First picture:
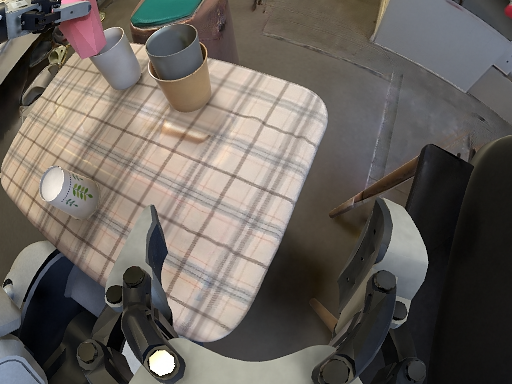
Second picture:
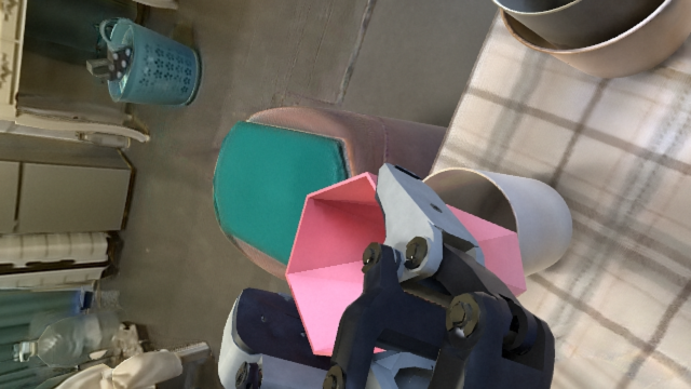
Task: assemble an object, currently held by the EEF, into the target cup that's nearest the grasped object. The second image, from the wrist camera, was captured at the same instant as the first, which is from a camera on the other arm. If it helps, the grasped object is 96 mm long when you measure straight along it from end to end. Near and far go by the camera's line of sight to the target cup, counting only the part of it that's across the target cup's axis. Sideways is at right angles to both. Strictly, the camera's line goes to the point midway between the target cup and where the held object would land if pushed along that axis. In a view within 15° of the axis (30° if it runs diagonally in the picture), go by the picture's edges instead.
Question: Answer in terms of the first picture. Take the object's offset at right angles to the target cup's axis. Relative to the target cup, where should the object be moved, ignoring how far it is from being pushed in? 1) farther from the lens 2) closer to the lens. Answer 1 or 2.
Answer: 1

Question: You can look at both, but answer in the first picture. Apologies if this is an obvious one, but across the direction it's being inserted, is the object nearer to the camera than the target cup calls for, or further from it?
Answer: nearer

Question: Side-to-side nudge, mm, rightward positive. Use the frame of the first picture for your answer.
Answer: 23 mm

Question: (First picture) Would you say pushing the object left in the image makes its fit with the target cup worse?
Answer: Yes

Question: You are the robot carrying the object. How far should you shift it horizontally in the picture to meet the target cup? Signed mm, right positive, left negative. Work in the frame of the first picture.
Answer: +23 mm

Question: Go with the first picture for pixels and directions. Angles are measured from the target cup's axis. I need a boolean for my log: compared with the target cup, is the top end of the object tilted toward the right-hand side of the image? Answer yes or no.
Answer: yes

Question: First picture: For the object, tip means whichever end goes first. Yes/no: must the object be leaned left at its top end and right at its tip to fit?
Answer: yes
